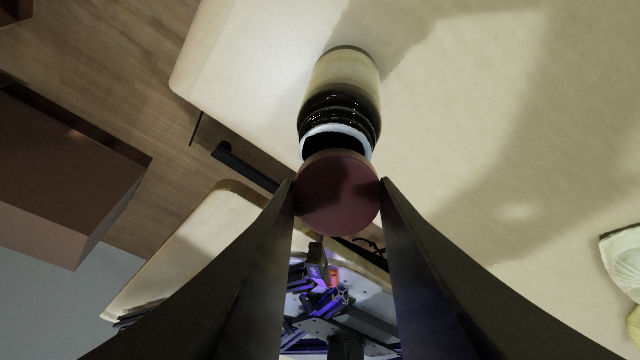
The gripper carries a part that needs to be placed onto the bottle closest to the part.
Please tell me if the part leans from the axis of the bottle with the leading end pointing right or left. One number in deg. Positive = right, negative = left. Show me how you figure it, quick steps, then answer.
Leading end at (336, 188)
10 mm back along its center line: (336, 197)
If it were straight, that would be at (334, 204)
The difference has a component of 1.1 px right
At about 2.23 px/mm, that's 1.1 / 2.23 = 0.5 mm
Its tail end leans asin(0.5 / 10) = 3° that way, so its leading end points left
=> -3

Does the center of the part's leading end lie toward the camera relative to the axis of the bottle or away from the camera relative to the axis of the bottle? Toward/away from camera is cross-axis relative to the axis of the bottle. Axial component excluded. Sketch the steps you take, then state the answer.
Leading end at (336, 188), bottle at (334, 155)
Gap along the axis ≈ 13.7 mm
Pushed straight on, it lands at (338, 169)
Its miss has a component of 13.5 px away from the camera
Scale that way ≈ 1.5 px/mm
Offset = 13.5 / 1.5 = 9.0 mm
=> away

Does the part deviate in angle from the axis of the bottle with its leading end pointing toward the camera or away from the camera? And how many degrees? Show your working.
Leading end at (336, 188)
10 mm back along its center line: (336, 197)
If it were straight, that would be at (334, 204)
The difference has a component of 5.8 px toward the camera
At about 1.46 px/mm, that's 5.8 / 1.46 = 4.0 mm
Its tail end leans asin(4.0 / 10) = 24° that way, so its leading end points away from the camera
=> away, 24°

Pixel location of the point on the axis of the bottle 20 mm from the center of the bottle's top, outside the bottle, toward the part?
(330, 184)

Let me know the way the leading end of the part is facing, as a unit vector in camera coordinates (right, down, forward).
[0.05, -0.36, 0.93]

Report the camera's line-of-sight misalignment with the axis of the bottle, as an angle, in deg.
40°
